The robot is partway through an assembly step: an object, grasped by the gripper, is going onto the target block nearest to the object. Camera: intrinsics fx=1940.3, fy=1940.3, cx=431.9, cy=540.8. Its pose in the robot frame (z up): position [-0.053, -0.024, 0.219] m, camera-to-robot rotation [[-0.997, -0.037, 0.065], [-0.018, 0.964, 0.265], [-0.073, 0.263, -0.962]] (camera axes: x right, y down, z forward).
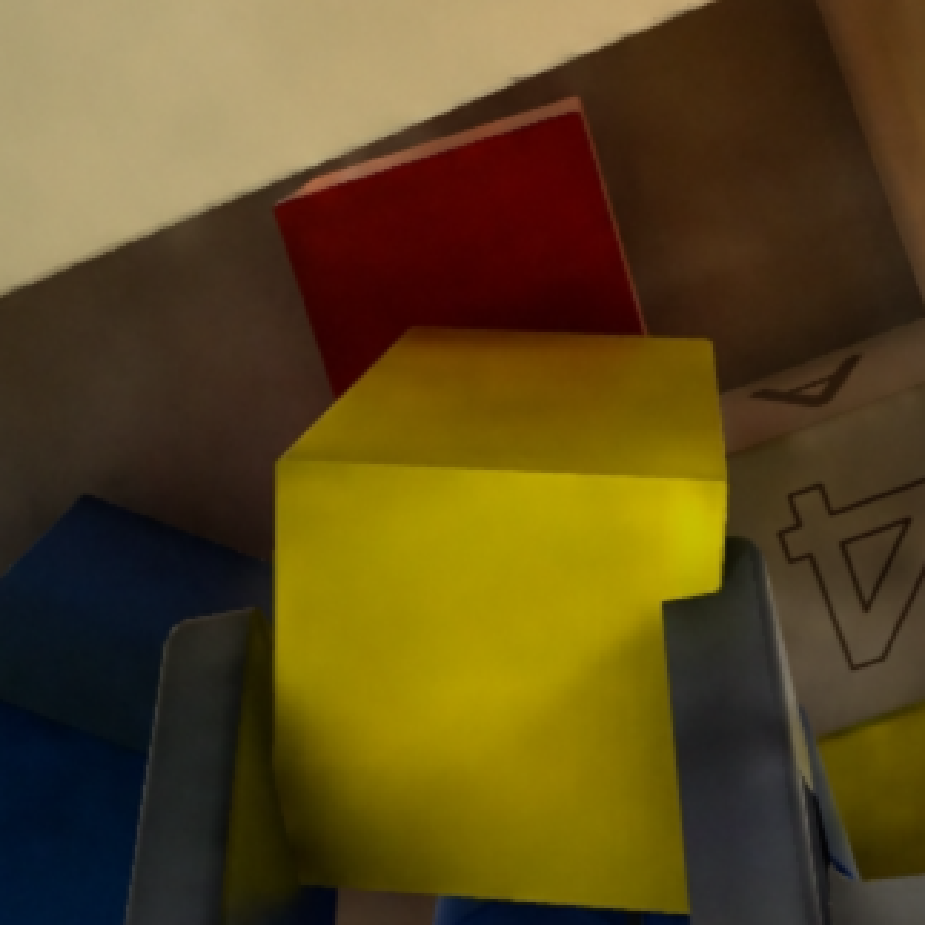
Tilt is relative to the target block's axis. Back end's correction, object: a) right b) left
a
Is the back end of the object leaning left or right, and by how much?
Left, 3°
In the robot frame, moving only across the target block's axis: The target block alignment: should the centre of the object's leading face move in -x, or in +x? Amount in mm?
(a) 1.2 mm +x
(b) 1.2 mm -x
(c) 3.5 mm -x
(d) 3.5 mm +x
d
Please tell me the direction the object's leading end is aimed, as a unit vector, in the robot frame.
[-0.05, 0.00, -1.00]
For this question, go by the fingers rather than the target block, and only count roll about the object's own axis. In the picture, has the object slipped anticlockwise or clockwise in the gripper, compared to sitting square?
clockwise
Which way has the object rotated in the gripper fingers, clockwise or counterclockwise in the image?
Clockwise
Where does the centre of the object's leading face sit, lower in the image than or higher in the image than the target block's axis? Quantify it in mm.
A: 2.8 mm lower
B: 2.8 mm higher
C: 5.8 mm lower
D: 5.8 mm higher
A
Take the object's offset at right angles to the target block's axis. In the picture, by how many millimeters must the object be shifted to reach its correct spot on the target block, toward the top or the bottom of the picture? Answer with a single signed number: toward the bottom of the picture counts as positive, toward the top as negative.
-2.8 mm
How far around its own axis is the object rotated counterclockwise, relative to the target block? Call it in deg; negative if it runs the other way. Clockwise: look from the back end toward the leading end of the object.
-19
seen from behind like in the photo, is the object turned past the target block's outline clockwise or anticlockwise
clockwise
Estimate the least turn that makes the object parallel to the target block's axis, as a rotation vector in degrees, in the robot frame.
[0, -3, 0]
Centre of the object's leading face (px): (552, 492)
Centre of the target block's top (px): (516, 460)
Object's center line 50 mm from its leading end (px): (503, 666)
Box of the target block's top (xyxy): [271, 112, 725, 769]
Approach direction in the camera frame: [0.07, -0.26, 0.96]
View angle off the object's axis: 14°
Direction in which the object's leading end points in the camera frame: [0.13, -0.26, 0.96]
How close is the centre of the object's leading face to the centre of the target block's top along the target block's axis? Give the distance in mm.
Can't tell exactly when looking along the axis: probably 0 to 7 mm. A look from the side would settle it.
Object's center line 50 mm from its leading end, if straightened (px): (542, 668)
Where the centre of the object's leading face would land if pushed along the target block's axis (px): (552, 490)
